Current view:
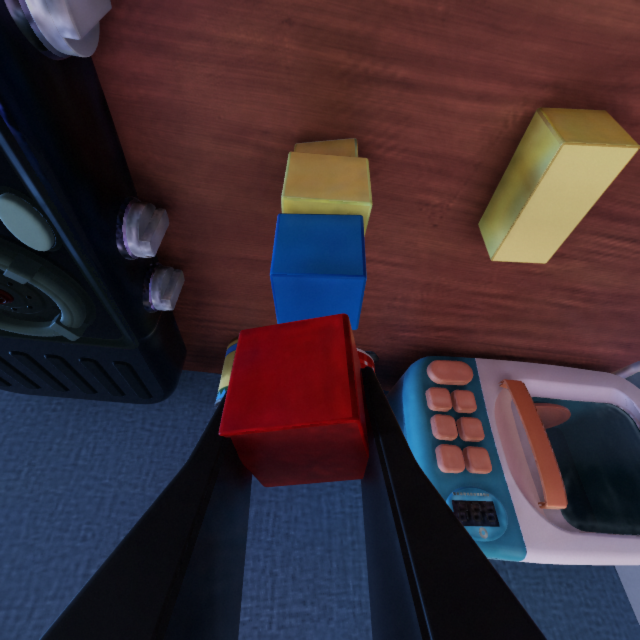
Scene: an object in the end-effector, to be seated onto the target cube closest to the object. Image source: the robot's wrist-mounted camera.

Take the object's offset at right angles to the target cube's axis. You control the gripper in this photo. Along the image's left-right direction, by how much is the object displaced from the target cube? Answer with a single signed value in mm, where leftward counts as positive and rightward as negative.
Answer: +3 mm
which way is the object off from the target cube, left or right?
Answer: left
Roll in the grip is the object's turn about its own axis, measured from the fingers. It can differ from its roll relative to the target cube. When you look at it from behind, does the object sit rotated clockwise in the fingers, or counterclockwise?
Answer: counterclockwise
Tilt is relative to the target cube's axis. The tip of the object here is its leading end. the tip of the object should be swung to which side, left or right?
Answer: right
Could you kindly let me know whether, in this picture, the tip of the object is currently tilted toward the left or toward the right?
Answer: The tip is tilted toward the left.
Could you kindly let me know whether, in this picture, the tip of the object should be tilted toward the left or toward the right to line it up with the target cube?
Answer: The tip should be tilted toward the right.
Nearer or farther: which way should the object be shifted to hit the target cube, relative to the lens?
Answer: Farther
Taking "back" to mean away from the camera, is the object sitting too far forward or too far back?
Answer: too far forward
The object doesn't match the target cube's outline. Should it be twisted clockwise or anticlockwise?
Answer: clockwise
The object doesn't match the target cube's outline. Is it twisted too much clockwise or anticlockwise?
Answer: anticlockwise
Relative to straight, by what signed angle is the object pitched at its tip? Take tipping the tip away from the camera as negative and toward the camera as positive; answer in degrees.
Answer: -10°
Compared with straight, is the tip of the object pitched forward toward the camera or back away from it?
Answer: The tip is pitched back away from the camera.
